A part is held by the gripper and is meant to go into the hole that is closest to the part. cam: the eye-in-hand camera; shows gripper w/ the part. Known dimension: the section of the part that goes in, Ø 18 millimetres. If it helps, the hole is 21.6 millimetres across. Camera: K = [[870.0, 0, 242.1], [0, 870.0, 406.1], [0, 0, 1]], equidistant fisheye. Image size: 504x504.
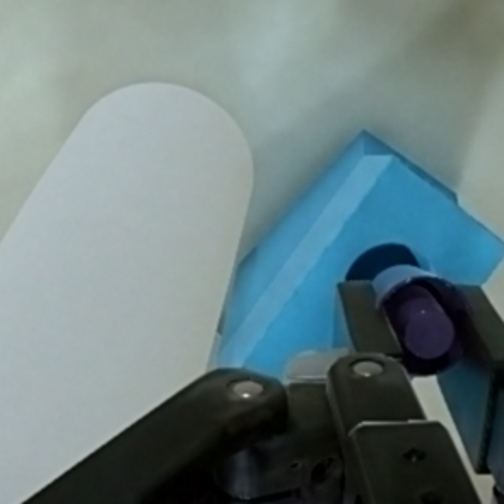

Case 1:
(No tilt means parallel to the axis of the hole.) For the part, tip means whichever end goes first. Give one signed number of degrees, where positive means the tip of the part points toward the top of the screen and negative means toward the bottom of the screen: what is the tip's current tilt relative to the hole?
2

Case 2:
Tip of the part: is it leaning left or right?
Right.
